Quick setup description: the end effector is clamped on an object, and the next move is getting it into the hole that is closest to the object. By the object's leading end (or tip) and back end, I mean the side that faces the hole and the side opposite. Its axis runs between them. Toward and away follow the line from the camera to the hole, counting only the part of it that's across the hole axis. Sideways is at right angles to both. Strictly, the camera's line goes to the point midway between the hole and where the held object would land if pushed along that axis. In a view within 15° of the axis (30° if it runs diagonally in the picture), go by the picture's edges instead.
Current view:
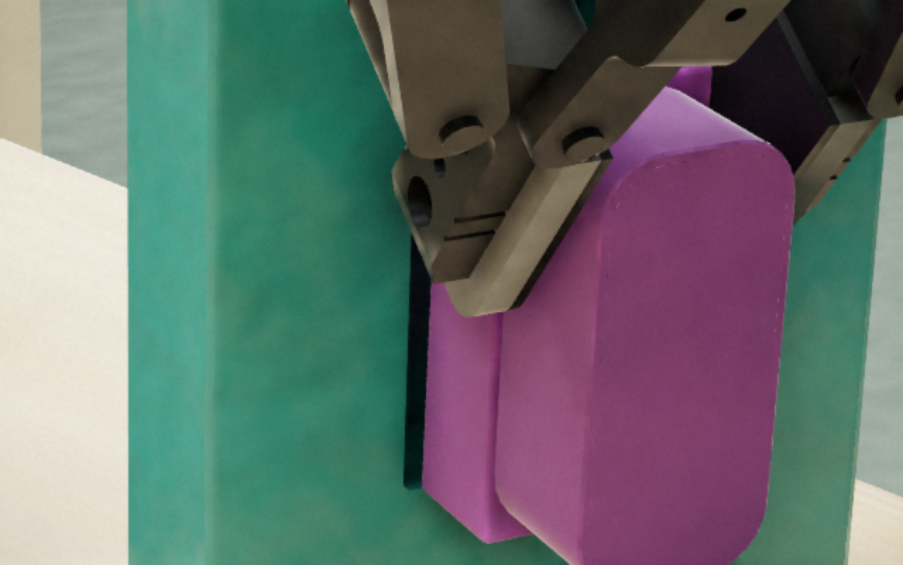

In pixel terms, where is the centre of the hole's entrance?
x=528, y=238
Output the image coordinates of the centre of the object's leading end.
x=530, y=260
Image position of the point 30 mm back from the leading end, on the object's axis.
x=648, y=344
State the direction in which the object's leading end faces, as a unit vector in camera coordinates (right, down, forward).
[-0.48, -0.36, 0.80]
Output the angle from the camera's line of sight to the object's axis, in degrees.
37°
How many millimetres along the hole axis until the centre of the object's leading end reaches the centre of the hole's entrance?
1.0 mm
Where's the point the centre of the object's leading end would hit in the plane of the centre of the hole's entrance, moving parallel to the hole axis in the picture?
x=527, y=257
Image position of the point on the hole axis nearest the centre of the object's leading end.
x=532, y=240
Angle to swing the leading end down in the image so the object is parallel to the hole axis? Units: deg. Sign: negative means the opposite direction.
1
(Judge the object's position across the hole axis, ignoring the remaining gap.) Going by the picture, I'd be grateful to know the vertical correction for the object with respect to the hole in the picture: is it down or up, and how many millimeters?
Up, 2.3 mm
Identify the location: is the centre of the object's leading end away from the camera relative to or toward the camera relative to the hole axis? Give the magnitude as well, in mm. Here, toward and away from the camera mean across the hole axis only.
away, 1.7 mm
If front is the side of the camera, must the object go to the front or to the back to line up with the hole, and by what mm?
To the front, 1.7 mm.
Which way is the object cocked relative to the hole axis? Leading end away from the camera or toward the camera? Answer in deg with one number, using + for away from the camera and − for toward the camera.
-1
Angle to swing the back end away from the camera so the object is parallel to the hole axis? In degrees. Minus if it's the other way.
-1
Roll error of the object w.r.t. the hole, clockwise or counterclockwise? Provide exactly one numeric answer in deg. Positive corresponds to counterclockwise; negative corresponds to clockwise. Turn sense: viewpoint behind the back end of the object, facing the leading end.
0
